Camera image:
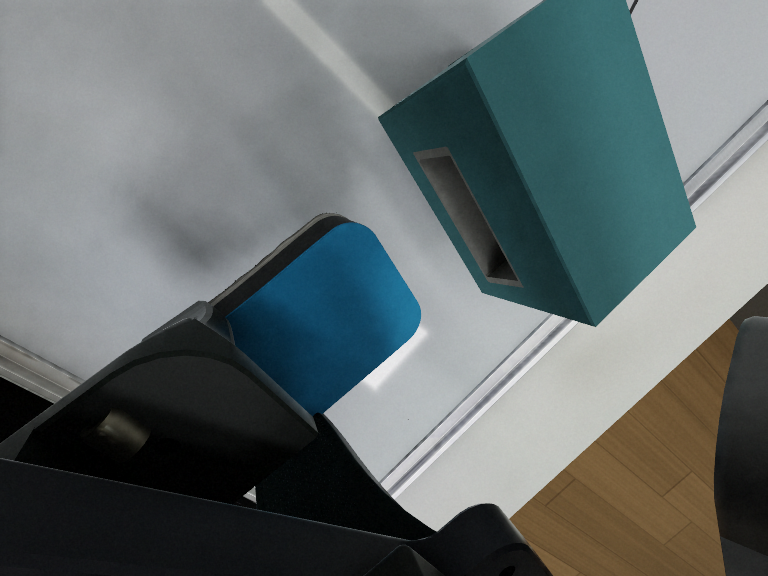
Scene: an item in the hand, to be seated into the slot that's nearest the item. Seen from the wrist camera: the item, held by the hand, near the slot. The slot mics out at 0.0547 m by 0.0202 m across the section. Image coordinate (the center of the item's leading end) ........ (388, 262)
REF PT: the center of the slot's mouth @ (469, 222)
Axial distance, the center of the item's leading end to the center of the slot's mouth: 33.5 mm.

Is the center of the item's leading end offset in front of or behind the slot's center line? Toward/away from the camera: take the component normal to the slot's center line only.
In front

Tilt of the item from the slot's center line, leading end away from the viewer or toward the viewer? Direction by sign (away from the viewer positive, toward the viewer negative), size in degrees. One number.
-1

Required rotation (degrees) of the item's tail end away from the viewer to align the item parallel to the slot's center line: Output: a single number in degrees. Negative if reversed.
-1

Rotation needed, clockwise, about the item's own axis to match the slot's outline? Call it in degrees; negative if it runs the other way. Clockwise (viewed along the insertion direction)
-10
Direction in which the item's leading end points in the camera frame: [0.76, -0.63, 0.17]
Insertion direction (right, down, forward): [0.76, -0.63, 0.19]
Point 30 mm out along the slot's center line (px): (407, 273)
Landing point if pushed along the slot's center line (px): (458, 205)
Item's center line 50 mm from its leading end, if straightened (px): (269, 360)
